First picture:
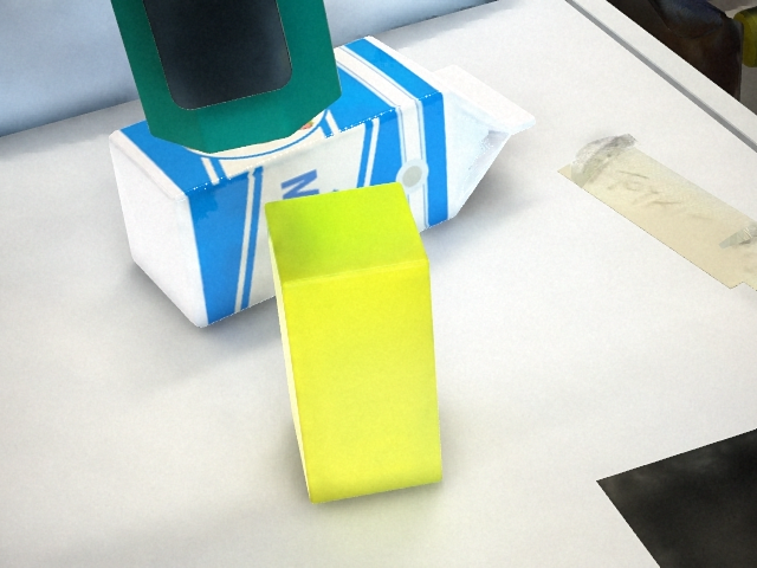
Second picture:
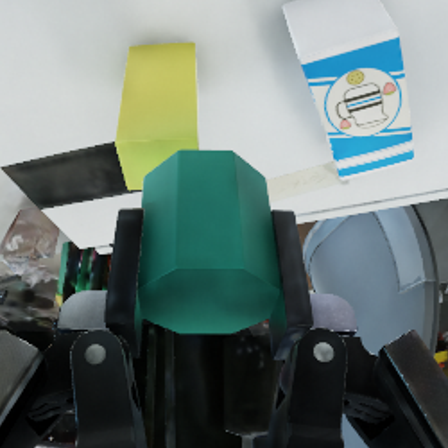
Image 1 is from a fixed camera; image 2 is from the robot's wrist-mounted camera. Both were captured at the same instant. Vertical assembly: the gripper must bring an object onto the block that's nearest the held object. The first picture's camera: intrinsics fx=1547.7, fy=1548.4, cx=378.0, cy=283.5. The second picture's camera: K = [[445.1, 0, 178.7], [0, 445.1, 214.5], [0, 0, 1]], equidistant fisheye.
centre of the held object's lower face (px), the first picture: [245, 97]
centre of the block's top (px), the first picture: [343, 230]
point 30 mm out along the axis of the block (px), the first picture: [330, 99]
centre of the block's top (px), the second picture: [160, 166]
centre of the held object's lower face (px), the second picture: [205, 192]
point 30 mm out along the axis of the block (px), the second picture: [157, 236]
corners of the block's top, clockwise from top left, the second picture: [113, 142], [198, 138], [201, 188], [127, 191]
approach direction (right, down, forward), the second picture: [0.01, -0.84, 0.55]
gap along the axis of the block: 24 mm
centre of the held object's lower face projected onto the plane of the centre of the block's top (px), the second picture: [203, 137]
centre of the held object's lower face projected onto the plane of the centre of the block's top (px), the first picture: [258, 196]

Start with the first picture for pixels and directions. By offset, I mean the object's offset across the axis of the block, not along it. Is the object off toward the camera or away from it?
away

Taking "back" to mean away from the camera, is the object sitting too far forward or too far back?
too far back

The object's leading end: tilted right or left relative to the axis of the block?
right

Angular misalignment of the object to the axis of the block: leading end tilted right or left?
right

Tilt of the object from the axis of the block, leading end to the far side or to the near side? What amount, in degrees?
0°

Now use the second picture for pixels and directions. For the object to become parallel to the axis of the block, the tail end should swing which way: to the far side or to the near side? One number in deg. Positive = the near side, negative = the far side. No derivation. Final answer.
-5

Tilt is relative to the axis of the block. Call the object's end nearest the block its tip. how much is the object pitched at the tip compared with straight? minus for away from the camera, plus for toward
-5°
